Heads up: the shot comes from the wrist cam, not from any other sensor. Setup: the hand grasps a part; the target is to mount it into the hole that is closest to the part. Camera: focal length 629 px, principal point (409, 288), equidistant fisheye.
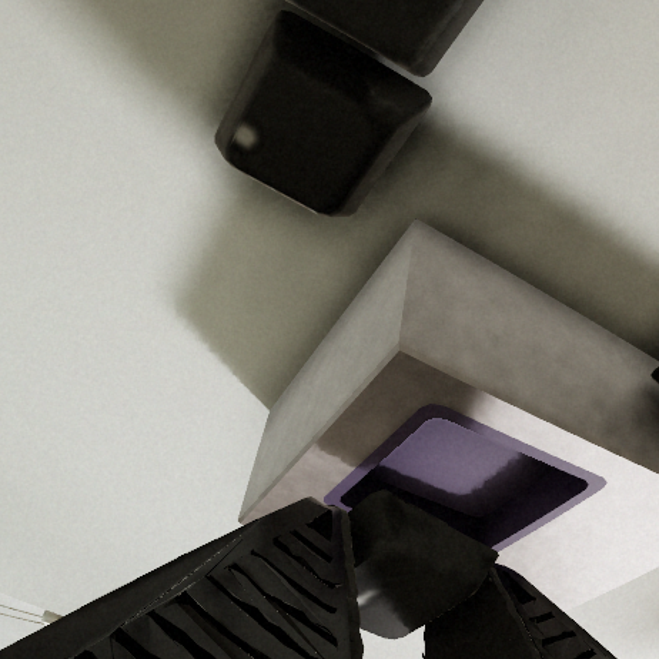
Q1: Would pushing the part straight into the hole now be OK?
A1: Not yet. Swing the part's tail end 7 deg to the left and 12 deg further from the camera, pivoting on its leading end. Turn it 9 deg anticlockwise, as seen from its tail end. Move the part 8.4 mm to the right and 2.2 mm further from the camera. Then slide it straight in.
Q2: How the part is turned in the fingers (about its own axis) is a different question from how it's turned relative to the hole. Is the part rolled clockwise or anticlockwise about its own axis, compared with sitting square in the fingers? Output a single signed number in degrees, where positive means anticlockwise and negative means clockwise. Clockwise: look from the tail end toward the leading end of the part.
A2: -10
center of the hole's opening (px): (460, 496)
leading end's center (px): (388, 528)
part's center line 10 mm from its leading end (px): (390, 598)
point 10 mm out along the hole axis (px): (457, 566)
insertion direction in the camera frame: [0.09, -0.63, 0.77]
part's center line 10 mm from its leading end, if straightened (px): (379, 606)
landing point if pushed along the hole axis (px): (394, 481)
